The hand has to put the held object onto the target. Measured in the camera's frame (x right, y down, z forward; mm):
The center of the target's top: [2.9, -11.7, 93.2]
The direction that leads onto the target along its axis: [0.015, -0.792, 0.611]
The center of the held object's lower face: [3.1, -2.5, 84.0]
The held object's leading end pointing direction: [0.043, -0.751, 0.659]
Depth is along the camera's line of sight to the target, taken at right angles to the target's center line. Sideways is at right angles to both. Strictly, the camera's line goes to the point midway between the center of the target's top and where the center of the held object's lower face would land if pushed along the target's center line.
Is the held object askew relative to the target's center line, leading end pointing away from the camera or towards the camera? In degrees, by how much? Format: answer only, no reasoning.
3.7° away
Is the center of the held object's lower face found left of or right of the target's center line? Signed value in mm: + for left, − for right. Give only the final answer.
-0.4
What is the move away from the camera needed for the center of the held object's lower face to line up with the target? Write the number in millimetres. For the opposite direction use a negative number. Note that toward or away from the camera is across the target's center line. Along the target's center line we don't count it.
+1.7
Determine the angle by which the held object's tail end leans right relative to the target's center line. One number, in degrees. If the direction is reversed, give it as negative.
-1.5
